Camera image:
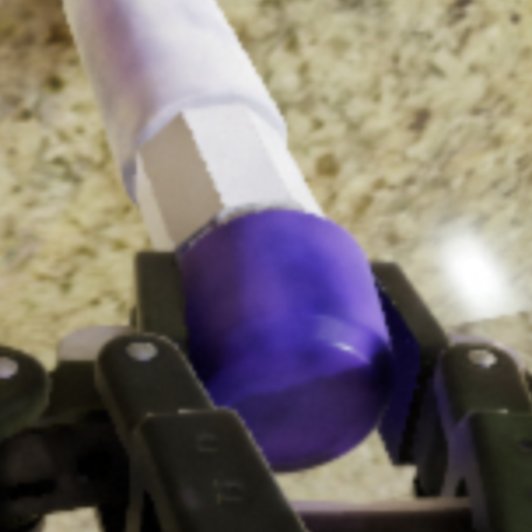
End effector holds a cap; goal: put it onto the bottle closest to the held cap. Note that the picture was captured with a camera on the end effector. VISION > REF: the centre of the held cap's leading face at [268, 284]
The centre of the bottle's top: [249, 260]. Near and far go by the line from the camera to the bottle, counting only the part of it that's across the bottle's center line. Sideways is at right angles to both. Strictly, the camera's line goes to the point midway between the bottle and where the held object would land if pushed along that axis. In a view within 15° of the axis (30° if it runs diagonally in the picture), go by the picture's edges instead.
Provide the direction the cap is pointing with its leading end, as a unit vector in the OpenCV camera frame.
[0.01, -0.58, 0.81]
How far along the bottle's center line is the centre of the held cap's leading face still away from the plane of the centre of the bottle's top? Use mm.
6.4 mm
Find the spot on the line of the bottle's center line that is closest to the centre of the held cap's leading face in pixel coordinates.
[260, 286]
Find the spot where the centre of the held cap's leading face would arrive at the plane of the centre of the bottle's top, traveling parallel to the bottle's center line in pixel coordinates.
[257, 259]
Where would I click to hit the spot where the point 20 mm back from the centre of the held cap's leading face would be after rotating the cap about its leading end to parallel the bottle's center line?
[307, 372]
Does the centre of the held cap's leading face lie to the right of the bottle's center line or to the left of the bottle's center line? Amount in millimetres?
Right, 1.5 mm
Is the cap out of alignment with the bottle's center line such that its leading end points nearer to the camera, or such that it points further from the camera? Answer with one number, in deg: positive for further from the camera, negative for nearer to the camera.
11
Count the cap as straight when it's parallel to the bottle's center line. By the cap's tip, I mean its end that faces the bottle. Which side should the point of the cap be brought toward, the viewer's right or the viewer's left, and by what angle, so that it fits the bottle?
The viewer's left, 9°
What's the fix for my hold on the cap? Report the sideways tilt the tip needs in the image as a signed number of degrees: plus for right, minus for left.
-9°
